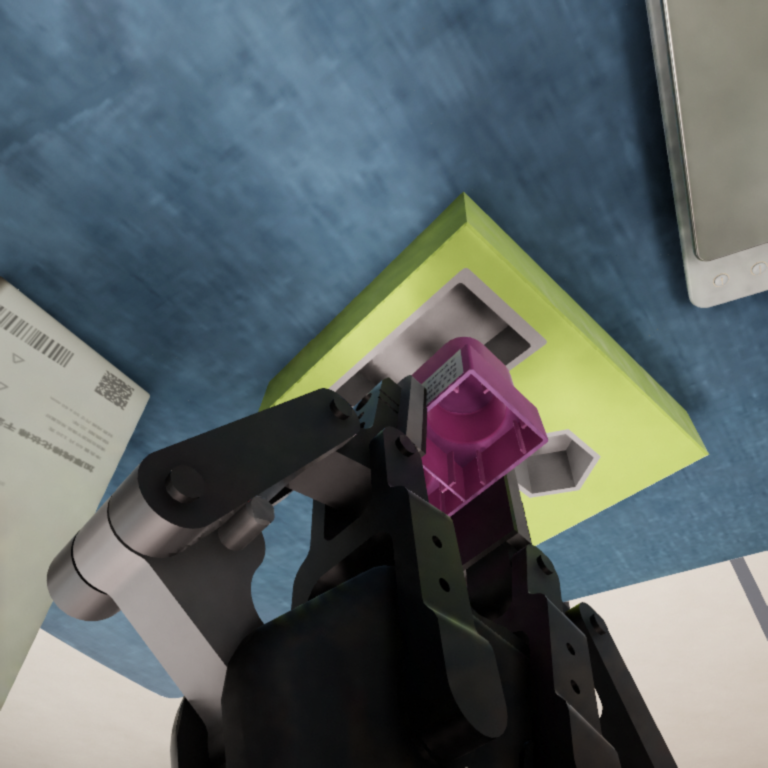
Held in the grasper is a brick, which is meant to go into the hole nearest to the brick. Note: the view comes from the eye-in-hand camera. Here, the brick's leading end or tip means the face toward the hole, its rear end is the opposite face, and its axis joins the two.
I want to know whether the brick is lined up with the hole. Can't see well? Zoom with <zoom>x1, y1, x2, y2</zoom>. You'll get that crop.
<zoom>250, 220, 590, 560</zoom>
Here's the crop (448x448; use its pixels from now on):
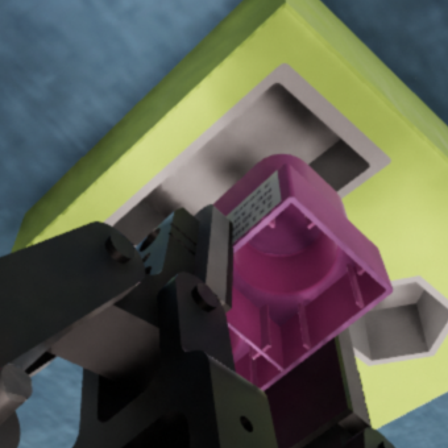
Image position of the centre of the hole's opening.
[235, 198]
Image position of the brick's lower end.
[236, 250]
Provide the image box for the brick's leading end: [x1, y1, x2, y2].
[123, 139, 358, 346]
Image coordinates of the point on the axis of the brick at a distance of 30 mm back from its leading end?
[237, 312]
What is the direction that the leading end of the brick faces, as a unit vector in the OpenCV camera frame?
[0.07, -0.43, 0.90]
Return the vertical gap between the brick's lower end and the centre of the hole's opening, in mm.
22 mm
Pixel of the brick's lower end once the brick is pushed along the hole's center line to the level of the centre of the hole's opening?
[237, 199]
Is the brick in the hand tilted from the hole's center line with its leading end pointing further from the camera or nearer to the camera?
further
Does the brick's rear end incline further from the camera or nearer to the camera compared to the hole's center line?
nearer
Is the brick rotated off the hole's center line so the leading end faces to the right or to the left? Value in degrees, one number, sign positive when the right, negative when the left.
-0.4
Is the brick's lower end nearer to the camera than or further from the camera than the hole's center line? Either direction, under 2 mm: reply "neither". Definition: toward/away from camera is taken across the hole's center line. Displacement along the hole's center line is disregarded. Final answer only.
neither
